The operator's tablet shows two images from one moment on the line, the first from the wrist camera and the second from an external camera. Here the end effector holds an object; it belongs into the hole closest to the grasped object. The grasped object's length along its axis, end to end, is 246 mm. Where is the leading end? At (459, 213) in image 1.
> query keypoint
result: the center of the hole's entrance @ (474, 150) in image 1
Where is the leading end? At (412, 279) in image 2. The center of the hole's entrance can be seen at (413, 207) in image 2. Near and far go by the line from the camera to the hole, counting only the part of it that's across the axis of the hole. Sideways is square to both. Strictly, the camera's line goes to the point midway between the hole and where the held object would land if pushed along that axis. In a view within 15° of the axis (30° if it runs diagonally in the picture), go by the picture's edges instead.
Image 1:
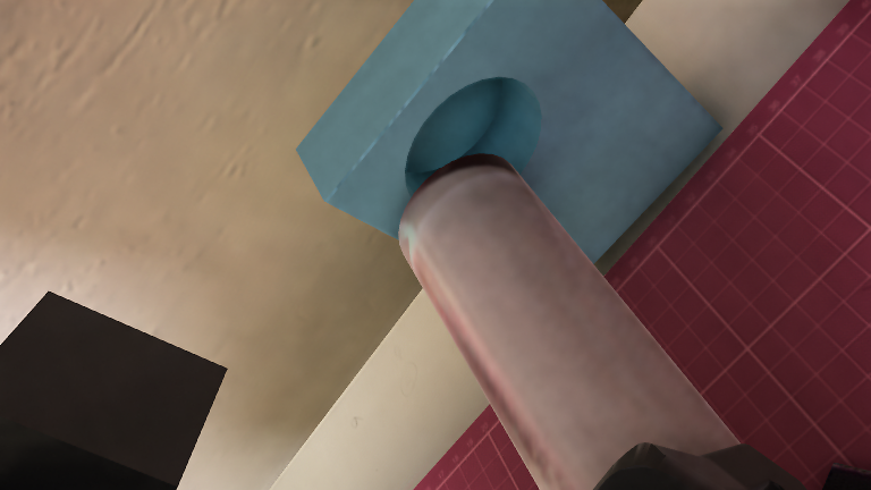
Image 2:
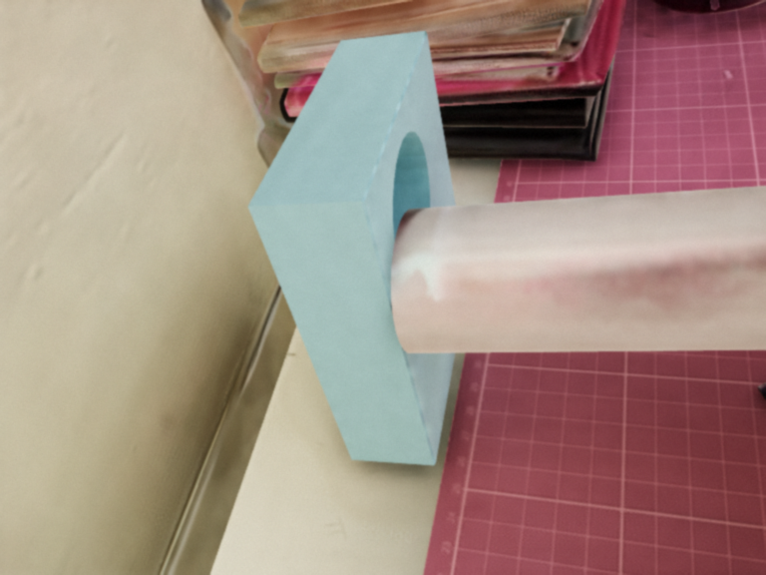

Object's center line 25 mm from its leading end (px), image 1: (493, 261)
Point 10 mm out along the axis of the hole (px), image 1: (489, 167)
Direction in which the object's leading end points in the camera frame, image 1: [-0.36, -0.58, 0.73]
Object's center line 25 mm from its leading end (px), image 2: (499, 276)
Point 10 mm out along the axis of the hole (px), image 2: (446, 206)
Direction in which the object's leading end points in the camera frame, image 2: [-0.95, 0.03, 0.32]
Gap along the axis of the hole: 1 mm
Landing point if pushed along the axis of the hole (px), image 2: (409, 279)
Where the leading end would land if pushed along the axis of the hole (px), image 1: (458, 212)

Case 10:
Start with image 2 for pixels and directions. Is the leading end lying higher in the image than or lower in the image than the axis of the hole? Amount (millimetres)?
21 mm lower

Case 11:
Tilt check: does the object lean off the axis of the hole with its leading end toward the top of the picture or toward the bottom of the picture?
Down

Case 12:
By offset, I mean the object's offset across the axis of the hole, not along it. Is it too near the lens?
Yes

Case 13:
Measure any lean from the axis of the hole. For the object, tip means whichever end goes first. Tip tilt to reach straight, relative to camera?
2° toward the camera.

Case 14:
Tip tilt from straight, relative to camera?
2° away from the camera.

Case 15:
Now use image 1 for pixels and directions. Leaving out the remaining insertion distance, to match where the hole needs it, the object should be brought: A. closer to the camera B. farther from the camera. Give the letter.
A
